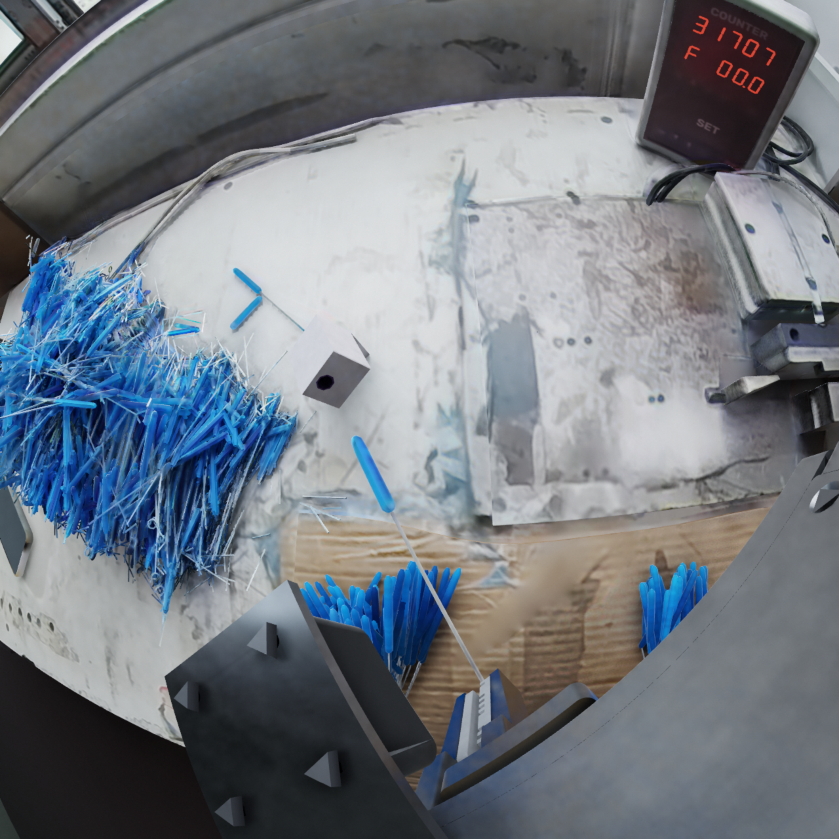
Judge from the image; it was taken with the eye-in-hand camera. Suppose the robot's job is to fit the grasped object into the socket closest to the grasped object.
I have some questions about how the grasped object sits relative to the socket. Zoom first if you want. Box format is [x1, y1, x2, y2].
[260, 340, 420, 500]
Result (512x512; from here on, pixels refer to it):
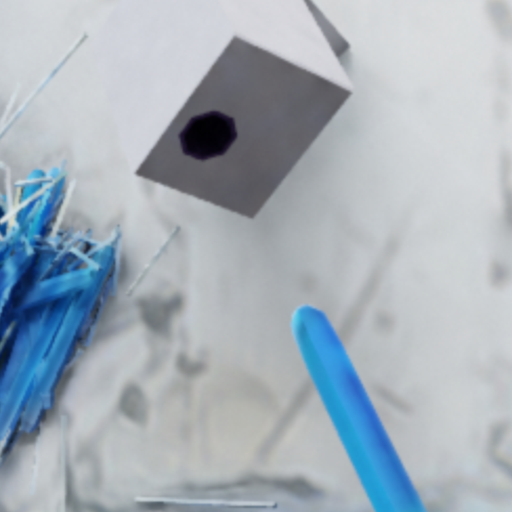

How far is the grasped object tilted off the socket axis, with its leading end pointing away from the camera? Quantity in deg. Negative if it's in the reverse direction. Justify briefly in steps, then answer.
If it were straight, the grasped object would be seen about 48° from end-on
It's seen about 48° from end-on
Its tail end leans 48 - 48 = 0°
Answer: 0

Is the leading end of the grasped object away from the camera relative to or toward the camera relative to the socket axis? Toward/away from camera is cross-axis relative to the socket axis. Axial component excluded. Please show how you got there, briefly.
Leading end at (303, 311), socket at (208, 135)
Gap along the axis ≈ 40.2 mm
Pushed straight in, it lands at (231, 148)
Its miss has a component of 21.1 px away from the camera
Scale that way ≈ 4.58 px/mm
Offset = 21.1 / 4.58 = 4.6 mm
Answer: Away

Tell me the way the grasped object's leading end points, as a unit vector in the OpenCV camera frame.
[-0.42, -0.65, 0.63]

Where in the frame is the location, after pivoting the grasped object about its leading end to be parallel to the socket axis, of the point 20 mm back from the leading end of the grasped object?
(347, 410)
